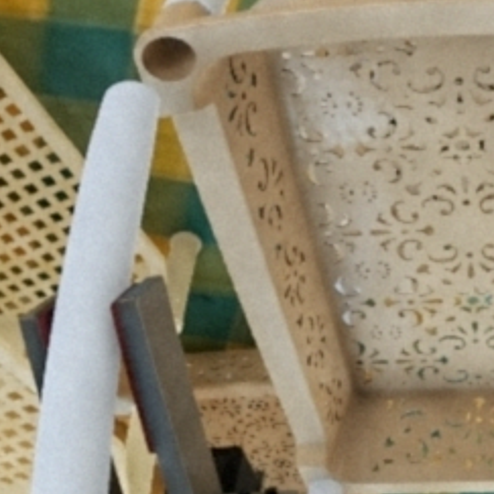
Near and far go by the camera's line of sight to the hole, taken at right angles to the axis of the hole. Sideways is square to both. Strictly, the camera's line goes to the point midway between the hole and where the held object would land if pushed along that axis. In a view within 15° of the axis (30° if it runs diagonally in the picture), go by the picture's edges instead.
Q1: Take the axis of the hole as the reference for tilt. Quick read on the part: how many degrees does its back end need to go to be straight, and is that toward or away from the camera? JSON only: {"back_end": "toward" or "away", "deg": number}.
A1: {"back_end": "toward", "deg": 12}

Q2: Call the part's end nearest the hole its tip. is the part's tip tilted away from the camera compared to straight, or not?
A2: no

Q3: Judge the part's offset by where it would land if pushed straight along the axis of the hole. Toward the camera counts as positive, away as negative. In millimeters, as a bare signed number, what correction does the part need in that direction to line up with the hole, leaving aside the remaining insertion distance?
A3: 4

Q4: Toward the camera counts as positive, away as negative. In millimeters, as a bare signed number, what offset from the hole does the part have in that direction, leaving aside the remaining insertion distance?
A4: -4

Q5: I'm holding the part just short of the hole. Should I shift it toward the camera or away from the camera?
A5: I should shift it toward the camera.

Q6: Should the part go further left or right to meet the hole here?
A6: right

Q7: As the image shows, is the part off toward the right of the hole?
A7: No

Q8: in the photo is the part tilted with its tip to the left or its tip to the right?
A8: left

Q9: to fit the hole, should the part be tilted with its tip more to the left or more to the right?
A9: right
